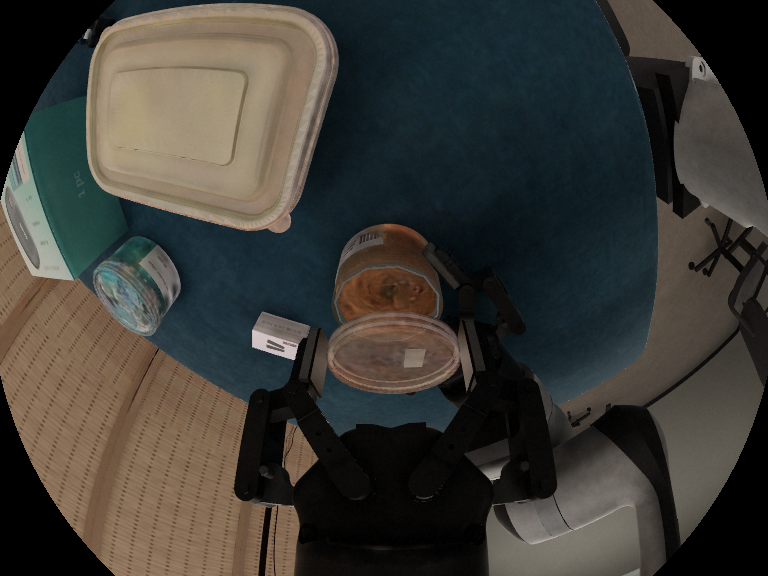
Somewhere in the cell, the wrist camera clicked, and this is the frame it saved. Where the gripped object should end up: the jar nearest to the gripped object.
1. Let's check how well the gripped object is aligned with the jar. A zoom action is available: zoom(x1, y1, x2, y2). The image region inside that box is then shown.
zoom(270, 210, 490, 430)
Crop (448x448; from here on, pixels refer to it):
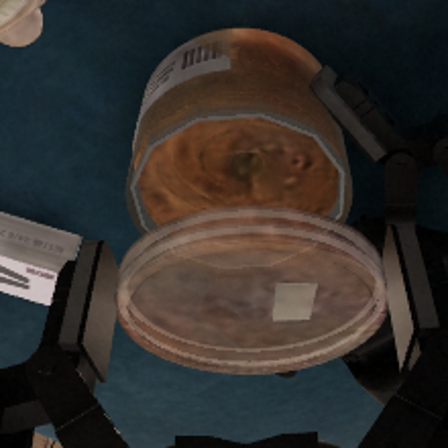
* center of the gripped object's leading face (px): (251, 290)
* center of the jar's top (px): (239, 201)
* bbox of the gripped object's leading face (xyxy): [118, 205, 383, 347]
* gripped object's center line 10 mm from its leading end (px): (251, 317)
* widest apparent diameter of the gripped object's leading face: 265 px
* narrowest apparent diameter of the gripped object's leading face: 143 px
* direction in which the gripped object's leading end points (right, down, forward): [0.01, -0.70, 0.71]
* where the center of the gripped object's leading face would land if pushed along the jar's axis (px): (249, 211)

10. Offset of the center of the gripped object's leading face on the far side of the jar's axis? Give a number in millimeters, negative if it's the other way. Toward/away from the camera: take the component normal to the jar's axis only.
+5.0

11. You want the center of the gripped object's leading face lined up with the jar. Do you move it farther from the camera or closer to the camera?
closer

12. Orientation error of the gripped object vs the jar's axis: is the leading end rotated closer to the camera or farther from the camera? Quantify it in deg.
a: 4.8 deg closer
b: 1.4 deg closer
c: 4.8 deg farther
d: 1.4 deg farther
a

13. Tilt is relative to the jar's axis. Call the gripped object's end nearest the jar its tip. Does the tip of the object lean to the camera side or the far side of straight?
It leans to the camera side, by 4.8°.
